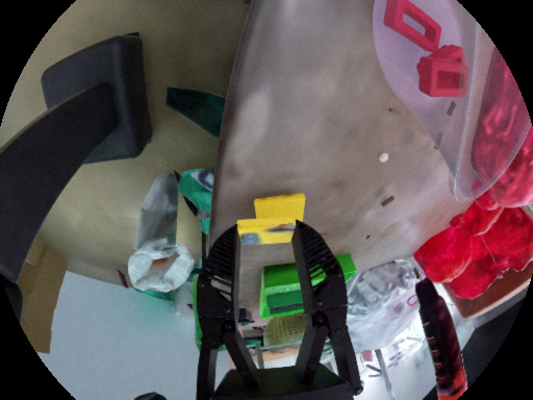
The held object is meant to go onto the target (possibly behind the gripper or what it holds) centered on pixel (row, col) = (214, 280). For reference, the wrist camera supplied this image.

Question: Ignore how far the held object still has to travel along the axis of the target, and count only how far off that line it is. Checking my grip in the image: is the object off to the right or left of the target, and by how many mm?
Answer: Left, 13 mm

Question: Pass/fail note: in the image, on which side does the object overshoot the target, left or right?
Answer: Left

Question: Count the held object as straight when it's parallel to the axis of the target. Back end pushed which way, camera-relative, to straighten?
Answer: Toward the camera.

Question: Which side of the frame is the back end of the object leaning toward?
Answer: Left

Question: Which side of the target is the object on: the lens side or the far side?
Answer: the lens side
